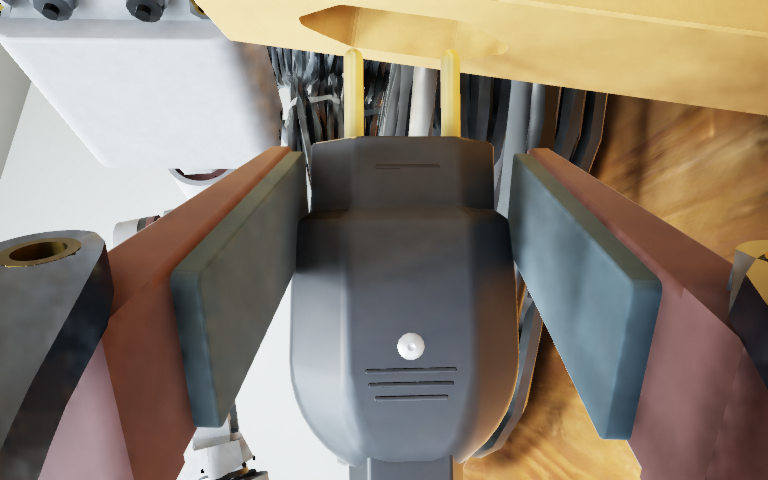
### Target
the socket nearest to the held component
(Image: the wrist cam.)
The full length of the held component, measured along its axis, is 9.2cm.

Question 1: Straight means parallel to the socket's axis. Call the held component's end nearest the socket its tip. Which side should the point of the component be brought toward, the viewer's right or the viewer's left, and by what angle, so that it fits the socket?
The viewer's right, 9°
